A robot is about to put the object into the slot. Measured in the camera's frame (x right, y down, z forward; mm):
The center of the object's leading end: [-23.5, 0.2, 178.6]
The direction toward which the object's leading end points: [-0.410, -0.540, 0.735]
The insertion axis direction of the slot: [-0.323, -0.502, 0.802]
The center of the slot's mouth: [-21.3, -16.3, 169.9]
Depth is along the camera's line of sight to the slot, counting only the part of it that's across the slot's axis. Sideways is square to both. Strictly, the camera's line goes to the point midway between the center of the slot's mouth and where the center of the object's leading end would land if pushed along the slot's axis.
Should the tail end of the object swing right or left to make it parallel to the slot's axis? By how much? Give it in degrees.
4° left
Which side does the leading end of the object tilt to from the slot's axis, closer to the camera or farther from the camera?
closer
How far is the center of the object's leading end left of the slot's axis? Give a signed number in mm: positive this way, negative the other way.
8.2
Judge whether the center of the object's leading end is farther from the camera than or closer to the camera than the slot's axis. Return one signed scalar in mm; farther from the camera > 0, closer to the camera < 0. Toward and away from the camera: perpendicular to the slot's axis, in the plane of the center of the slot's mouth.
16.9
